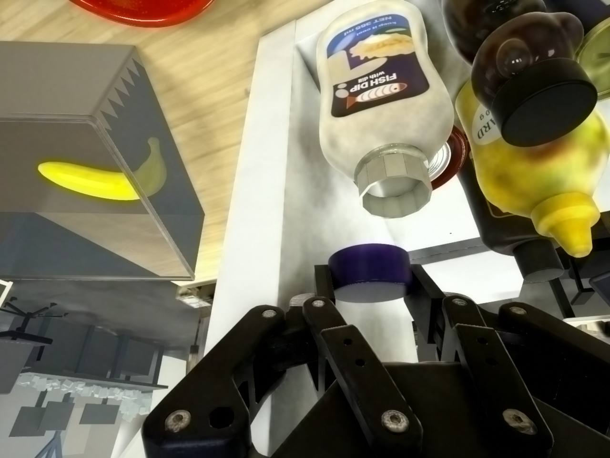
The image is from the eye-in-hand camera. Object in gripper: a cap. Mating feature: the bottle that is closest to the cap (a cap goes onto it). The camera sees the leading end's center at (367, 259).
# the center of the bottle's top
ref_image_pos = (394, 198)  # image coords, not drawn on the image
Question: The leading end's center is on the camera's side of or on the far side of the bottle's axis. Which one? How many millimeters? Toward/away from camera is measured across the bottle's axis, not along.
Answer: 11 mm to the far side
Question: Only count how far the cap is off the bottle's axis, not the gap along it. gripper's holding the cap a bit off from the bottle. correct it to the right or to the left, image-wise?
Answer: to the right
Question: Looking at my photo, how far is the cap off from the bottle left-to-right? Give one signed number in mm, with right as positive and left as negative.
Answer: -18 mm
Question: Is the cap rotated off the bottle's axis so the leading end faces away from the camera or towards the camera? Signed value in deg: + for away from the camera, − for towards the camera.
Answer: -6.7
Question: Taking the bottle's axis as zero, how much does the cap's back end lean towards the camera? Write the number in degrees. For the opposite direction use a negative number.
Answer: -6.7
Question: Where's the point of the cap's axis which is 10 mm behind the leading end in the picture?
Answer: (369, 278)
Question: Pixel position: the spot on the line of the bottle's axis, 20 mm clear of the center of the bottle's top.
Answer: (400, 232)
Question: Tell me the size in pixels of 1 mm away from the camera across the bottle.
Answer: 1.2
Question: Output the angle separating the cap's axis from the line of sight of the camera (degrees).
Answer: 69.9
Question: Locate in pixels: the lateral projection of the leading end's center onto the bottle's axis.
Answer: (403, 244)
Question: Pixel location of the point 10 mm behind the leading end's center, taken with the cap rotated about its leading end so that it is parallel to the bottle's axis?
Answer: (369, 277)
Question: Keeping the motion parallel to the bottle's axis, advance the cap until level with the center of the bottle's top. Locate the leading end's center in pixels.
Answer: (362, 215)
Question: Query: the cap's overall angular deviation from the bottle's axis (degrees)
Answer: 6.8
